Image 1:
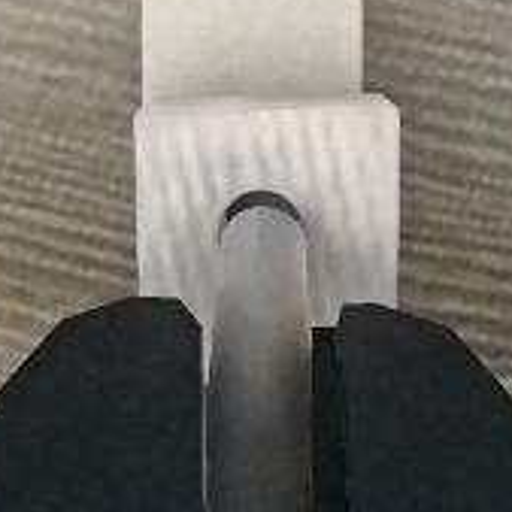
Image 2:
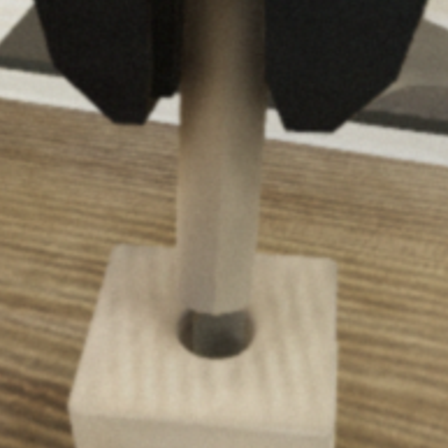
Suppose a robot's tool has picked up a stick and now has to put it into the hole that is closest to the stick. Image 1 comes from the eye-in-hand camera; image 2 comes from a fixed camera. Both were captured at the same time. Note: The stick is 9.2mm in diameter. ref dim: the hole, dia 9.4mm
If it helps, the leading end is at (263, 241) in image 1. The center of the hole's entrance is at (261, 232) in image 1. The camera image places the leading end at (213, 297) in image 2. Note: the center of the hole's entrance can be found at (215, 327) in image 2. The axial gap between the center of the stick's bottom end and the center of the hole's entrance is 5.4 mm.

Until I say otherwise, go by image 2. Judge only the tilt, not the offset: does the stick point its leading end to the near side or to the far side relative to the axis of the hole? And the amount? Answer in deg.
18° to the near side
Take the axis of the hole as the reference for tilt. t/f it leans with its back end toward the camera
false
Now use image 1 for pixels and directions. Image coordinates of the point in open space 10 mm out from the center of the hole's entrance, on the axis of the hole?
(259, 253)
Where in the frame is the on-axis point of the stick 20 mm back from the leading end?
(260, 352)
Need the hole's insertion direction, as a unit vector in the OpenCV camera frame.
[-0.01, 0.00, 1.00]
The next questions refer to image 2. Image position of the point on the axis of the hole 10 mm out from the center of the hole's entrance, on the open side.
(216, 268)
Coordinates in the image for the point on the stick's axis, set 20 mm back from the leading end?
(221, 133)
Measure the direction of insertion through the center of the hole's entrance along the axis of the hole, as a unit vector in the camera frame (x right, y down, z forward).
[0.08, 0.67, 0.74]
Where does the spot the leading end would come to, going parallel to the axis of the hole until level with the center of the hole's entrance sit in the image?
(212, 328)
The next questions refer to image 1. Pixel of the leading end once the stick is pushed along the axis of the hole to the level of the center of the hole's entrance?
(264, 230)
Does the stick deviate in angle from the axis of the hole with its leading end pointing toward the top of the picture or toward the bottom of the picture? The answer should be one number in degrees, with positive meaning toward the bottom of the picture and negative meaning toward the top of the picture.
-18
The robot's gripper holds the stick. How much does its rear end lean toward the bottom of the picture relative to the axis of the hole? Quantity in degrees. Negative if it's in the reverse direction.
+18
